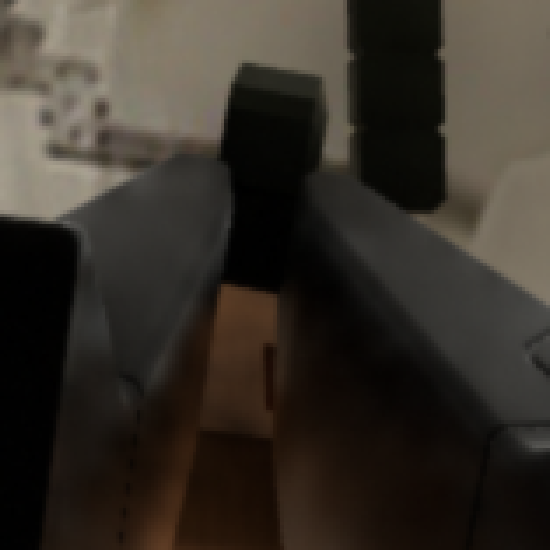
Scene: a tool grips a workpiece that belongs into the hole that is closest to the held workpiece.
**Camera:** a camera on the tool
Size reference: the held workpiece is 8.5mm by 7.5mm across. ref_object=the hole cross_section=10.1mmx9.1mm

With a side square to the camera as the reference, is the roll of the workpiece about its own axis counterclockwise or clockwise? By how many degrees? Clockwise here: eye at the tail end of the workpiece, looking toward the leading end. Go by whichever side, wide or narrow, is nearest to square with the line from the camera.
4 degrees clockwise
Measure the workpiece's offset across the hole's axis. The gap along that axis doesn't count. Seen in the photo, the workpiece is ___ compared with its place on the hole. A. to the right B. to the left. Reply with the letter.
B
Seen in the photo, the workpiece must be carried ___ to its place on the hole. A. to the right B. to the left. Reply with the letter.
A
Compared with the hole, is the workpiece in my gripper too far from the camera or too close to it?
It's too far from the camera.
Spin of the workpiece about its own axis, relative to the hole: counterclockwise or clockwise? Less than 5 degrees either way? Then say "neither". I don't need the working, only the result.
clockwise
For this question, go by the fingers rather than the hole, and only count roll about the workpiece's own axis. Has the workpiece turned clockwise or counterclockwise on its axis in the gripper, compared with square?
clockwise
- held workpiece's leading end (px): [253, 272]
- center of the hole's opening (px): [322, 383]
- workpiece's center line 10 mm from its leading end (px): [272, 152]
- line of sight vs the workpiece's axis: 65 degrees
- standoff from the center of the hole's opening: 0.72 cm
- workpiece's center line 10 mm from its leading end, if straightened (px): [272, 152]
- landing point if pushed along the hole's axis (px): [239, 356]
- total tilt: 0 degrees
